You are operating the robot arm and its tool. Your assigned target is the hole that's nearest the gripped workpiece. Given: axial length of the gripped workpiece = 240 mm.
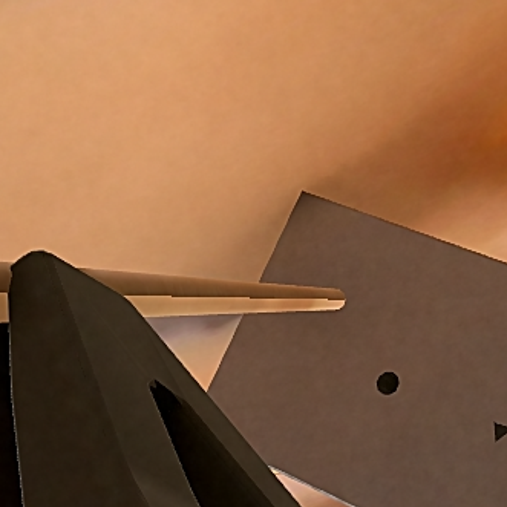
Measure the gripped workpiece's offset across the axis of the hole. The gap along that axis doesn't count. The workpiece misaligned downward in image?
No

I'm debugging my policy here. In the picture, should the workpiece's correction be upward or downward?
Downward

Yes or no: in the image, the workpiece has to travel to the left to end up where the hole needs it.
Yes

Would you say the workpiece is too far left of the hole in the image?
No

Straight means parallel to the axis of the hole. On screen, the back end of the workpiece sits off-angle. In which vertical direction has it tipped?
Down

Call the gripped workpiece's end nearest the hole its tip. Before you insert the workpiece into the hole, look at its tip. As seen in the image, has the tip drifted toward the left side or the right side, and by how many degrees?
The left side, 10 degrees

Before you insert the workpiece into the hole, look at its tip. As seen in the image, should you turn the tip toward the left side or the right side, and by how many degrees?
The right side, 10 degrees
